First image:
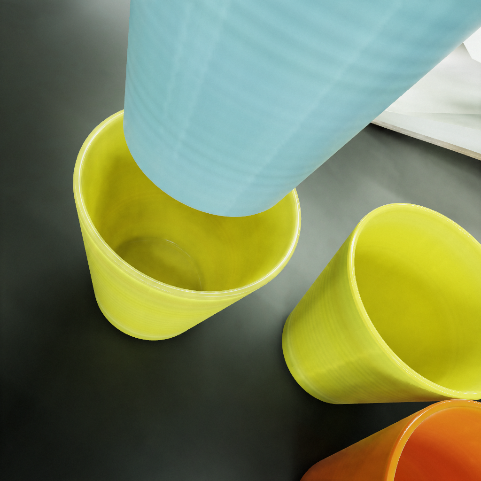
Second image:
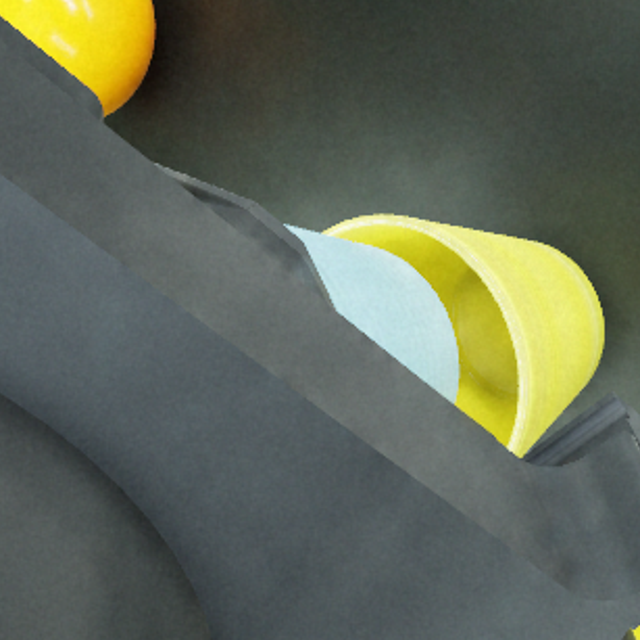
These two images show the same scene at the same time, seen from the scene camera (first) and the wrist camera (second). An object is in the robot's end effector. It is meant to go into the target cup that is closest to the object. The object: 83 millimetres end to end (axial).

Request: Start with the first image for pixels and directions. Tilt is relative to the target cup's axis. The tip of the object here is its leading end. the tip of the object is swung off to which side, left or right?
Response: left
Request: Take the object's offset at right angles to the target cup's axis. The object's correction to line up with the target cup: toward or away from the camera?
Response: Toward
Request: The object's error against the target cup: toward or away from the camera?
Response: Away
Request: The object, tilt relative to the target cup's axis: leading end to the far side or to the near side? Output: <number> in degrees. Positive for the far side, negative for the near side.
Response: -4
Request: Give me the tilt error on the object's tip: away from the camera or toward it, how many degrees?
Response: Toward the camera, 4°
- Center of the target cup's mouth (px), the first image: [197, 188]
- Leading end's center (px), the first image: [211, 146]
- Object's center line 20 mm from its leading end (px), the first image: [235, 97]
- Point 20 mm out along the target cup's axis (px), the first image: [215, 150]
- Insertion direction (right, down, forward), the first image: [-0.35, 0.48, 0.81]
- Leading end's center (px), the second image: [355, 359]
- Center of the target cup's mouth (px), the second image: [383, 370]
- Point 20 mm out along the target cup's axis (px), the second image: [337, 385]
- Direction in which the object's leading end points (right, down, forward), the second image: [0.53, -0.05, 0.85]
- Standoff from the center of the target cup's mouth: 15 mm
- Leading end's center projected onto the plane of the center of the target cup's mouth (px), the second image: [389, 349]
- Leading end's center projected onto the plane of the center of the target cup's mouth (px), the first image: [198, 175]
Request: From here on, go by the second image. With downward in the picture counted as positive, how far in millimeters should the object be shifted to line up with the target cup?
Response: +5 mm
